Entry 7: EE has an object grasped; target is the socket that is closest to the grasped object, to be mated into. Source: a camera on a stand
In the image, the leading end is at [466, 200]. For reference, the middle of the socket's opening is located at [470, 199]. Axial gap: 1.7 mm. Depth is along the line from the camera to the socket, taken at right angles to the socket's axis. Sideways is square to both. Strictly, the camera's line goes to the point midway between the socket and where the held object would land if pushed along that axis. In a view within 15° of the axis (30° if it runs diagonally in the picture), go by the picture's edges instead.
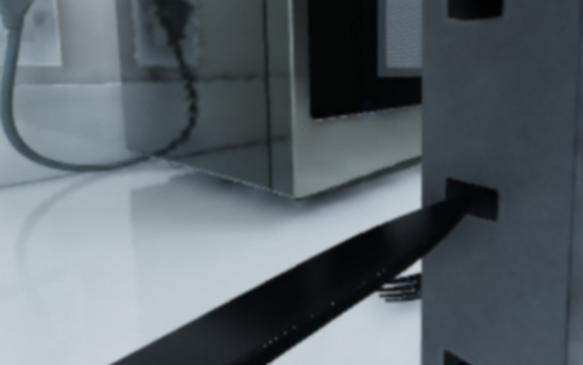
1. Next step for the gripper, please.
Swing the object's tail end 3° up in the image and 4° farther from the camera, pivoting on its leading end. Roll it 2° clockwise, as seen from its tail end. Then push it straight in.
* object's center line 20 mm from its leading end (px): [411, 234]
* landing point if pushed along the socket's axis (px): [471, 198]
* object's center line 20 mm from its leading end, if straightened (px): [403, 231]
